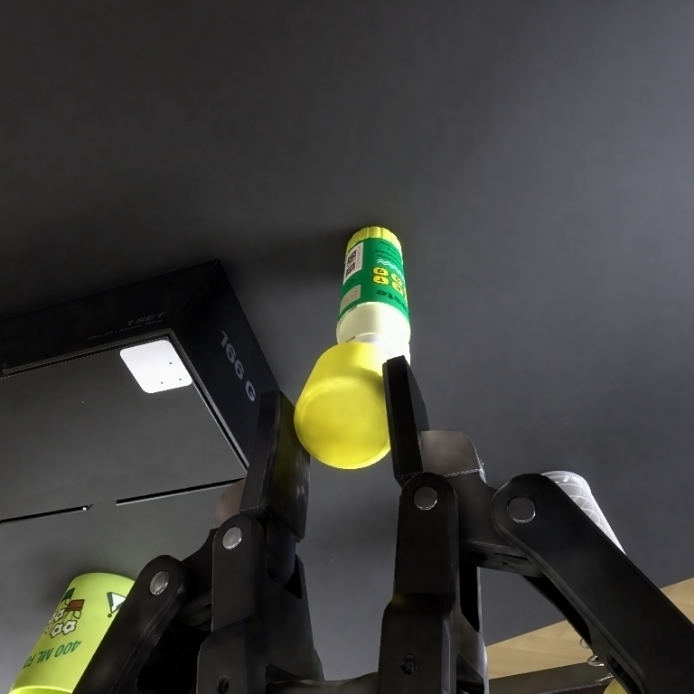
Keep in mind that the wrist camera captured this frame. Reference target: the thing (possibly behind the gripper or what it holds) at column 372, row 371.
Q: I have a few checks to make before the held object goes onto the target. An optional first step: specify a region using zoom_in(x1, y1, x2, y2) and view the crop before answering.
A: zoom_in(250, 290, 420, 460)
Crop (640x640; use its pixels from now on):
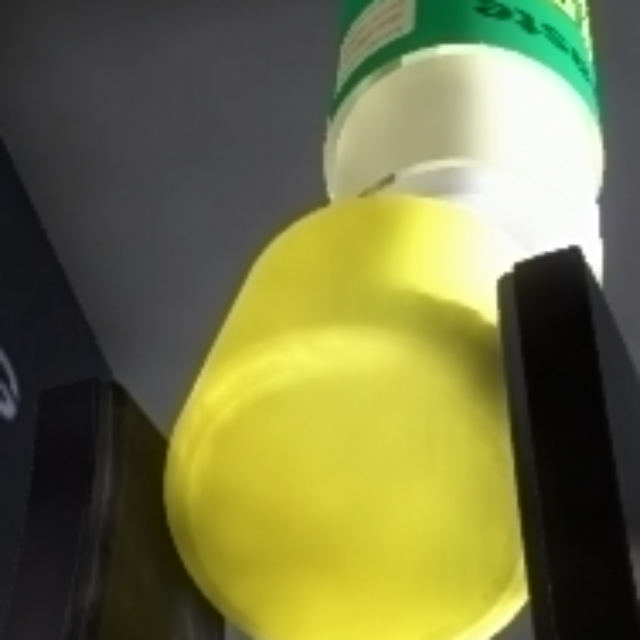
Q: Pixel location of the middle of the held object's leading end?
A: (398, 351)
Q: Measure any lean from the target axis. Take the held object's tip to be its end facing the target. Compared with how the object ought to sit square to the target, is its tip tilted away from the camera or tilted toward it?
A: Away from the camera
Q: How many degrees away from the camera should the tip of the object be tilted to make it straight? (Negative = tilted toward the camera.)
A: -13°
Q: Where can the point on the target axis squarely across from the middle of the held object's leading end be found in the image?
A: (461, 353)
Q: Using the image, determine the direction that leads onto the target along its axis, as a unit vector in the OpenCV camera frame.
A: [0.05, -0.55, 0.83]
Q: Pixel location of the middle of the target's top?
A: (462, 307)
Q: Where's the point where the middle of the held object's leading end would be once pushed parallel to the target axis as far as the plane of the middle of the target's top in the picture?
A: (401, 306)
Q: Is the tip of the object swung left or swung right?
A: It's swung right.
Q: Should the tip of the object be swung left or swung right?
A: It should be swung left.
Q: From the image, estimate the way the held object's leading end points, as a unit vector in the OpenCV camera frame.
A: [0.13, -0.35, 0.93]
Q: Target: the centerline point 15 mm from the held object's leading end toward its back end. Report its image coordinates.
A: (377, 428)
